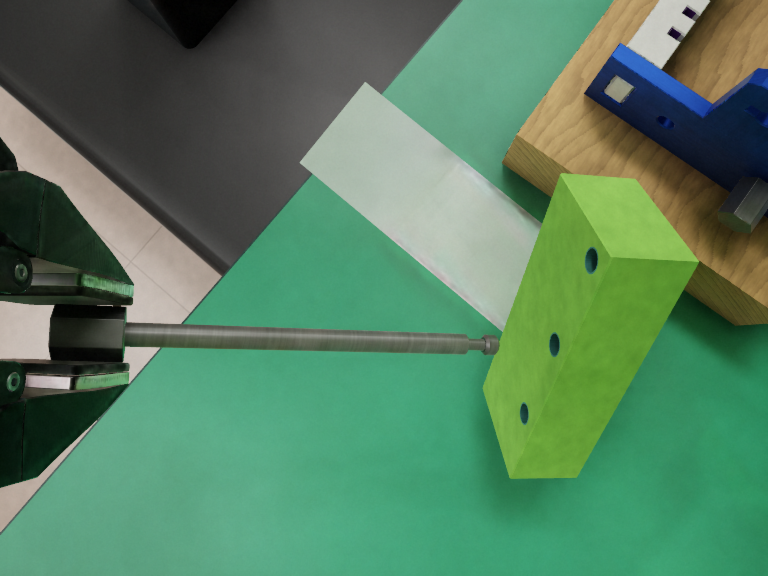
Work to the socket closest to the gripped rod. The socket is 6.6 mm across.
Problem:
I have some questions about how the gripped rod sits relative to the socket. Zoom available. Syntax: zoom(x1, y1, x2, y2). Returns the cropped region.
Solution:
zoom(340, 250, 590, 500)
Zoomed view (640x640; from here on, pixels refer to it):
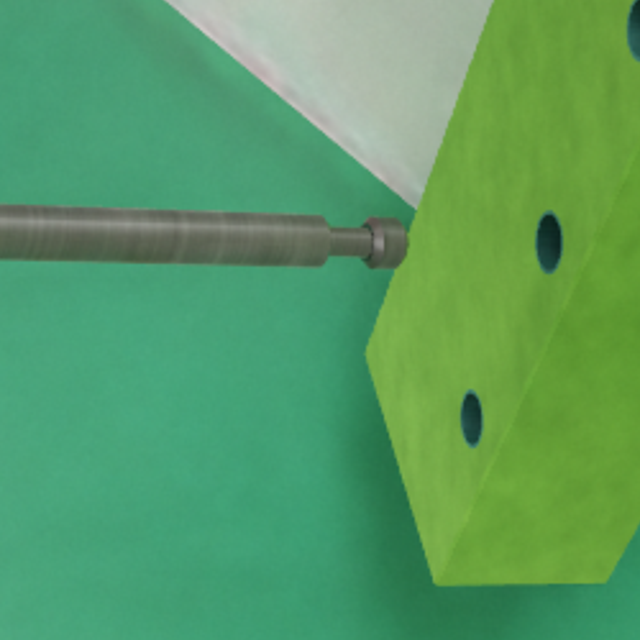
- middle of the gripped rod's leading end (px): [399, 243]
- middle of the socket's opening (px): [548, 242]
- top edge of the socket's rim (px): [549, 214]
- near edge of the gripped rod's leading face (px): [412, 243]
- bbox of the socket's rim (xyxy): [536, 214, 561, 270]
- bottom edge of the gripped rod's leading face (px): [398, 269]
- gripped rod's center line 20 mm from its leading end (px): [237, 238]
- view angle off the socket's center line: 65 degrees
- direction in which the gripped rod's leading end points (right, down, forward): [0.95, 0.05, 0.32]
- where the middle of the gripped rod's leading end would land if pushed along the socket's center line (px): [554, 247]
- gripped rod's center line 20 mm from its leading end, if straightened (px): [229, 239]
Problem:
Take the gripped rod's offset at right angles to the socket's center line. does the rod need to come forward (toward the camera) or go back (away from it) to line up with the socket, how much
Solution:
back, 1.5 mm
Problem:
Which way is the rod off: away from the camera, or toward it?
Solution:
toward
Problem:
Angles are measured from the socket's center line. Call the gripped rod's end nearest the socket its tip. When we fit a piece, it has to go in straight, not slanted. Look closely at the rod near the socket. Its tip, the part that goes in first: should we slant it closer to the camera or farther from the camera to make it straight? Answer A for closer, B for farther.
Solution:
A
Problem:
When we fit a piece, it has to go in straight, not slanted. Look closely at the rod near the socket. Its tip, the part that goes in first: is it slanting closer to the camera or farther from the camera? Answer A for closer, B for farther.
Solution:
B
